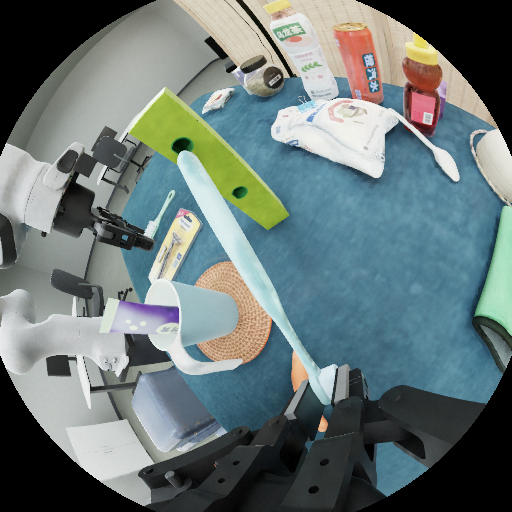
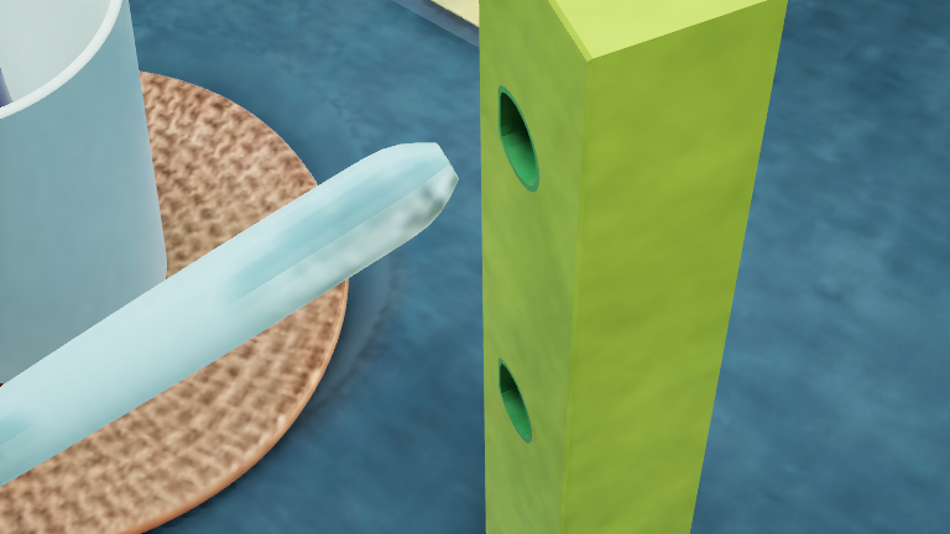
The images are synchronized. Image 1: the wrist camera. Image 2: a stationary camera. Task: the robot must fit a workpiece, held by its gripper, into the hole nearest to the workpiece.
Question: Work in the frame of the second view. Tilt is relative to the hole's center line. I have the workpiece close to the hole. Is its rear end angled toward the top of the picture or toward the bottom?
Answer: Bottom
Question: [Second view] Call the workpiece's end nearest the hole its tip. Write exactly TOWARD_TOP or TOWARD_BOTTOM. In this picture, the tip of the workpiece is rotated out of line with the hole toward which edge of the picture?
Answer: TOWARD_TOP
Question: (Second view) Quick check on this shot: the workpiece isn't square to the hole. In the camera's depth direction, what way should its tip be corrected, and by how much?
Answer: Away from the camera, 15°
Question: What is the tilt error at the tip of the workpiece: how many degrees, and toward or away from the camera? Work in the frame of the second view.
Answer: 15° toward the camera
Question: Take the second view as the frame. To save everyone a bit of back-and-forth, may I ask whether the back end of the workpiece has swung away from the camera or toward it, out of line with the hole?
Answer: Away
